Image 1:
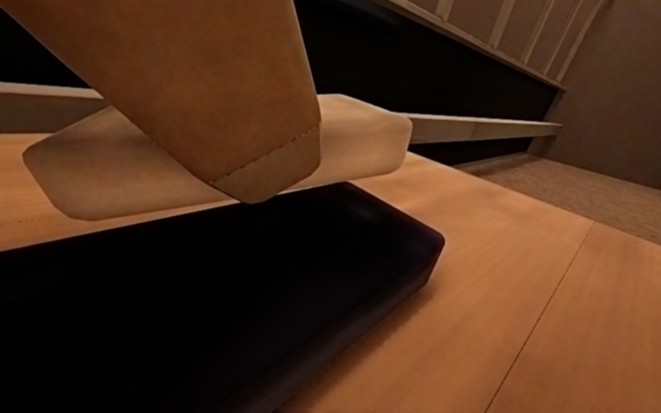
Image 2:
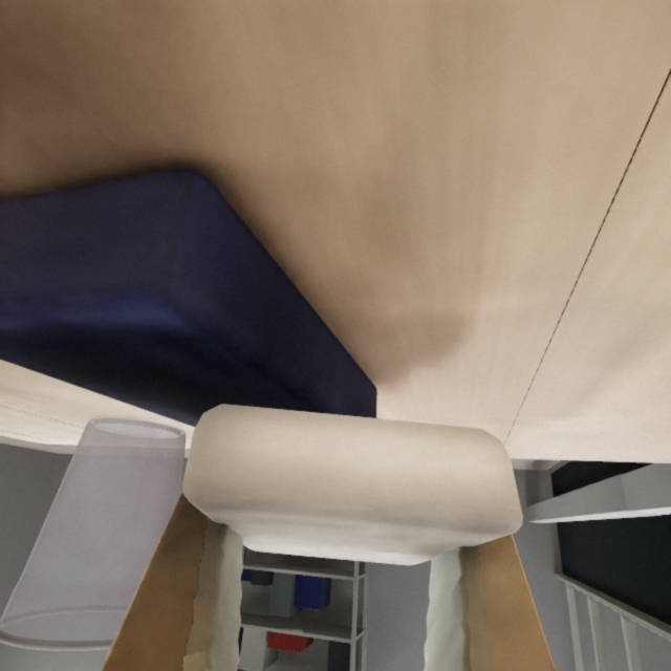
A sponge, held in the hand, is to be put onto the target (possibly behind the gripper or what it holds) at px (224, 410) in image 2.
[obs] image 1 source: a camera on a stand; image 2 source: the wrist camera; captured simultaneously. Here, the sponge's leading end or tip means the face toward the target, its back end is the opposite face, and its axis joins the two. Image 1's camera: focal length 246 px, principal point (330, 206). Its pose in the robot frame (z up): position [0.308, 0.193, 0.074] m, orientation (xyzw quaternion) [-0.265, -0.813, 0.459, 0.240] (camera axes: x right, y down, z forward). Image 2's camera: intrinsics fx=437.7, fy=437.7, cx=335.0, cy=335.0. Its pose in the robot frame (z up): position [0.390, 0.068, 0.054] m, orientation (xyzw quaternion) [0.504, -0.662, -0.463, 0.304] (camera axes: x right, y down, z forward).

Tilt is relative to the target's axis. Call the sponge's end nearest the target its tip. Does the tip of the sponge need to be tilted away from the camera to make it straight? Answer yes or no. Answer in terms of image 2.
no

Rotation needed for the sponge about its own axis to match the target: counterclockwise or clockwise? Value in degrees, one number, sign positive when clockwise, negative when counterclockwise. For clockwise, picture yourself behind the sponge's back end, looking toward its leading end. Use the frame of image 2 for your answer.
-20

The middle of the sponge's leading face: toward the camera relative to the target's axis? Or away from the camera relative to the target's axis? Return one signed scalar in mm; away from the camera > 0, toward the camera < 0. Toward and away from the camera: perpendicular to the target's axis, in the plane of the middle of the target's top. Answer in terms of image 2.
0.6
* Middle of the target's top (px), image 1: (259, 247)
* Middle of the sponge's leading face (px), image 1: (258, 163)
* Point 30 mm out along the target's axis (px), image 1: (260, 148)
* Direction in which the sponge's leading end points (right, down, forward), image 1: [-0.02, 0.85, 0.53]
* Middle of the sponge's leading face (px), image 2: (341, 467)
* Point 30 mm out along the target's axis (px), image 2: (206, 521)
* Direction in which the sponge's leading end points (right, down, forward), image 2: [0.08, -0.85, 0.52]
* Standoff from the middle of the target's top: 13.4 mm
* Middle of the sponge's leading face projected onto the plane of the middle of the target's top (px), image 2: (343, 421)
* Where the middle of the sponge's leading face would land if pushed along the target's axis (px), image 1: (258, 194)
